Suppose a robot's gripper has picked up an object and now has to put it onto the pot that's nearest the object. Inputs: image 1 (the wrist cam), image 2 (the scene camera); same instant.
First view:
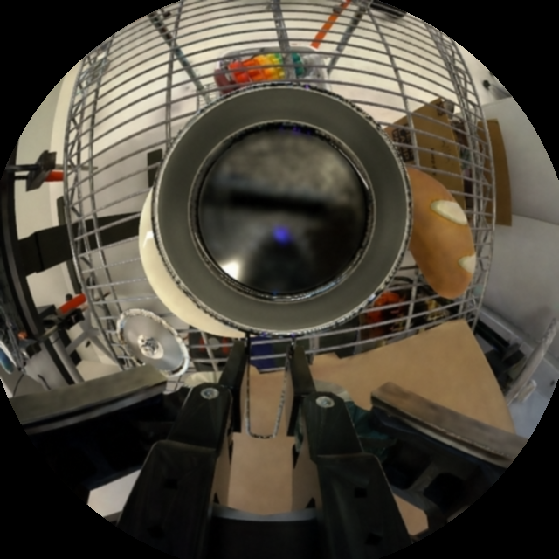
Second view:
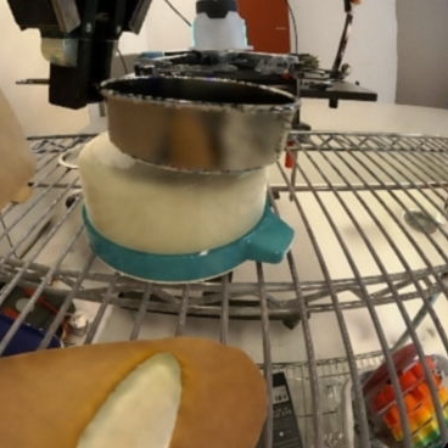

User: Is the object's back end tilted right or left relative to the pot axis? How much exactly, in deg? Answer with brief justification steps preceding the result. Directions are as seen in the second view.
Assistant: Leading end at x=195, y=140
20 mm back along its center line: x=198, y=101
If it were straight, that would be at x=194, y=102
The difference has a component of 4.7 px right
At about 2.03 px/mm, that's 4.7 / 2.03 = 2.3 mm
Its back end leans asin(2.3 / 20) = 7° that way, so its leading end points left
=> Right, 7°
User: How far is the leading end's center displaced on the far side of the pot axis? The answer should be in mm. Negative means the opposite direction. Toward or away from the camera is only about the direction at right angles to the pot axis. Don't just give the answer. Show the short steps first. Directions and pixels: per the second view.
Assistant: The second view: leading end at x=195, y=140, pot at x=172, y=137
The first view: leading end at x=282, y=208, pot at x=230, y=246
Let g be the gap along the axis, d the offset away from the second view's camera, and s the offset to the right in the second view
s ≈ 13.1 mm
In the second view it looks -2.3 mm out along the axis: 0.95 g + 0.31 d - 0.01 s = -2.3
In the first view it looks -29.1 mm out along the axis: 0.26 g + 0.83 d - 0.49 s = -29.1
Solving: g = 7.4 mm, d = -29.6 mm
=> -29.6
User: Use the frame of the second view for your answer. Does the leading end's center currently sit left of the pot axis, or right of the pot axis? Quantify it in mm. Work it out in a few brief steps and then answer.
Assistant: Leading end at x=195, y=140, pot at x=172, y=137
Gap along the axis ≈ 7.4 mm
Pushed straight on, it lands at x=196, y=154
Its miss has a component of 23.1 px right
Scale that way ≈ 1.76 px/mm
Offset = 23.1 / 1.76 = 13.1 mm
=> Right, 13.1 mm
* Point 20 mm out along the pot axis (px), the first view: x=221, y=255
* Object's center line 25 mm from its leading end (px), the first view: x=283, y=200
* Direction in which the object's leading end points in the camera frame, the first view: [-0.01, -0.23, 0.97]
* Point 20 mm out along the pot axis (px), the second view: x=170, y=105
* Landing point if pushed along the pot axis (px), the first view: x=281, y=208
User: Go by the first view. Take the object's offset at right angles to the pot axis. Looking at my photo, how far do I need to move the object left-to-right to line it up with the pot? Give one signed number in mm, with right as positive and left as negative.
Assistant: -26.2 mm
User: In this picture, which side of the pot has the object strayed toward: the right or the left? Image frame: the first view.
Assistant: It has strayed toward the right.
